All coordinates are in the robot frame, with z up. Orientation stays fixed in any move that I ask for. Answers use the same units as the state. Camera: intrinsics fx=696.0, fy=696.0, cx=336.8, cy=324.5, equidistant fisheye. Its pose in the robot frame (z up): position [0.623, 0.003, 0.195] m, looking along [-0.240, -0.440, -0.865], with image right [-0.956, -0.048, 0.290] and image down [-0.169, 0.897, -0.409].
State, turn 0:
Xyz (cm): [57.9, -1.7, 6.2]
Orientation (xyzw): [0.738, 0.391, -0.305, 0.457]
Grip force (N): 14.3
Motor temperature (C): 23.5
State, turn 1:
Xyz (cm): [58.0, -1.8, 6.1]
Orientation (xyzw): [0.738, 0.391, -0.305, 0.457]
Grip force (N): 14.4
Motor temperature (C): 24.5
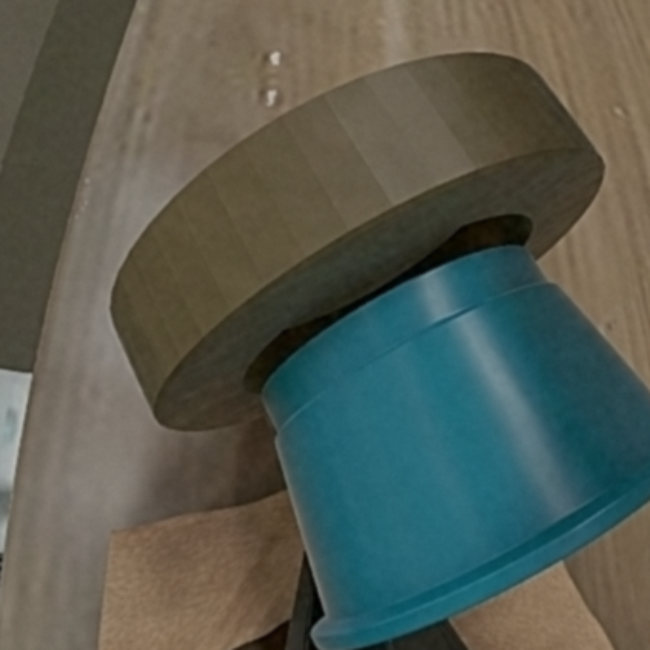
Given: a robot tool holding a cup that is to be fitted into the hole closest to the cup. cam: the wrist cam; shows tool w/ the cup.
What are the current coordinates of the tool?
[58.0, -1.8, 6.1]
